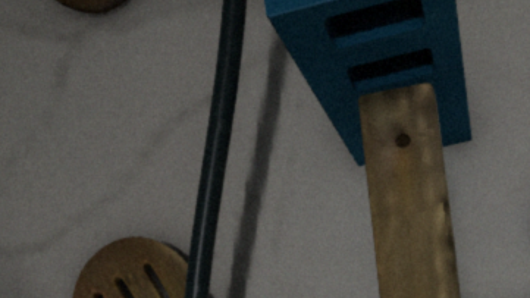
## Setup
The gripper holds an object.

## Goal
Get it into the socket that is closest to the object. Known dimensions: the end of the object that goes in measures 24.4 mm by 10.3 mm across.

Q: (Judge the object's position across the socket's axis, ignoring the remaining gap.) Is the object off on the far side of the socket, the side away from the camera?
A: No

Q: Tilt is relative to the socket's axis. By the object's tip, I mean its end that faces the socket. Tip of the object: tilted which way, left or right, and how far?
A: 4° to the right

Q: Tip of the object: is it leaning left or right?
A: Right.
